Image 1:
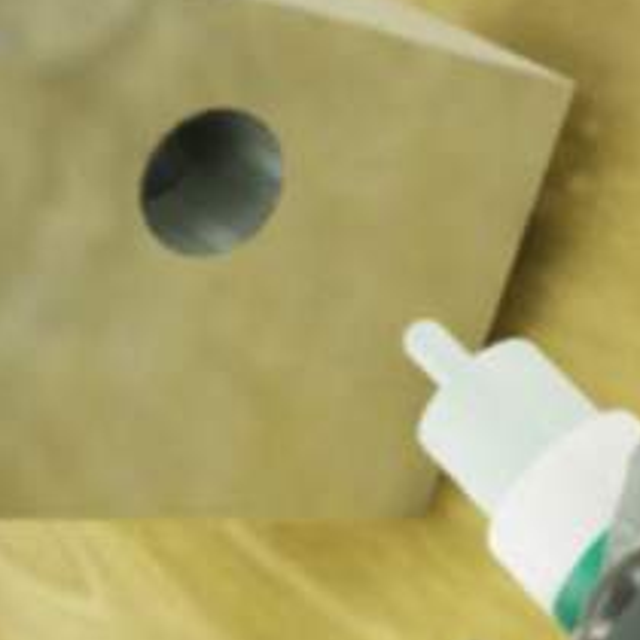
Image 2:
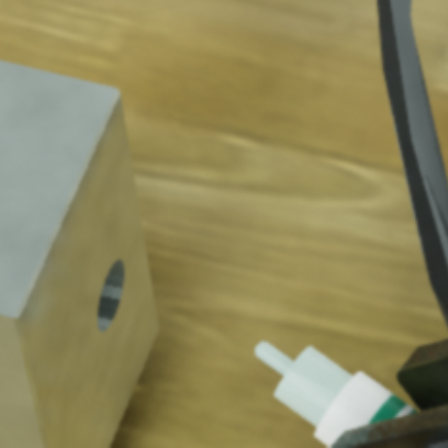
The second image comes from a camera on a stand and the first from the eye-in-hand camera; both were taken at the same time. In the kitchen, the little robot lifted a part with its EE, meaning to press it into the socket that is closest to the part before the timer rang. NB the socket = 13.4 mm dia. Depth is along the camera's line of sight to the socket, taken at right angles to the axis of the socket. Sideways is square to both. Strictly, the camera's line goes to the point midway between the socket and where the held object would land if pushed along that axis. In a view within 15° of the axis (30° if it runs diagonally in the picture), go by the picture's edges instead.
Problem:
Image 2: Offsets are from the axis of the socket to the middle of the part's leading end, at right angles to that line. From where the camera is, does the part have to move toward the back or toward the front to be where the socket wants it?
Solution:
front

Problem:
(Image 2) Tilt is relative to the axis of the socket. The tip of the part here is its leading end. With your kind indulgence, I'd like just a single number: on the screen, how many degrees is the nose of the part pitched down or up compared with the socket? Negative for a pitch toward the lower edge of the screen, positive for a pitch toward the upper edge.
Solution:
+21°

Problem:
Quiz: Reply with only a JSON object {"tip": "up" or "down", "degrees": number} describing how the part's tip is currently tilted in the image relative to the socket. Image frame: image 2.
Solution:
{"tip": "up", "degrees": 21}

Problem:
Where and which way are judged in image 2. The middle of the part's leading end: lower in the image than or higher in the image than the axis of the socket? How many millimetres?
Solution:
Lower, 2.0 mm

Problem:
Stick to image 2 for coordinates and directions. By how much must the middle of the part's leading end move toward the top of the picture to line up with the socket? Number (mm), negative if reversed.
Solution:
2.0

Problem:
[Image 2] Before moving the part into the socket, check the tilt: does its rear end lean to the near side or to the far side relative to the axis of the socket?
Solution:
Far side

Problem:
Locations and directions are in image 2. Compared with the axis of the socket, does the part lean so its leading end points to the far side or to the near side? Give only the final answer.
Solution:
Near side
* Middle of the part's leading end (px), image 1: (412, 327)
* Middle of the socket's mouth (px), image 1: (214, 183)
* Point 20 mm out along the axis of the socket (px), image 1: (341, 269)
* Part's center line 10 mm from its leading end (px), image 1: (495, 413)
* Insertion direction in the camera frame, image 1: [-0.68, -0.39, 0.62]
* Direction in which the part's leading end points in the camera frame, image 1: [-0.68, -0.64, 0.35]
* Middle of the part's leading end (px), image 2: (256, 345)
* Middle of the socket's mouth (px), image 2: (111, 295)
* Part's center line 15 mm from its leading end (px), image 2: (325, 394)
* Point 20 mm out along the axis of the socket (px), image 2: (215, 322)
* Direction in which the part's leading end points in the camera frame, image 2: [-0.79, -0.56, 0.26]
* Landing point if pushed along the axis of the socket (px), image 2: (109, 306)
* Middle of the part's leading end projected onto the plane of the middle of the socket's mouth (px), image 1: (227, 201)

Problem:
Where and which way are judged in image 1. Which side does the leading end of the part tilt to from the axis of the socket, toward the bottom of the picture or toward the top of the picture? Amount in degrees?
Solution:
Up, 10 degrees
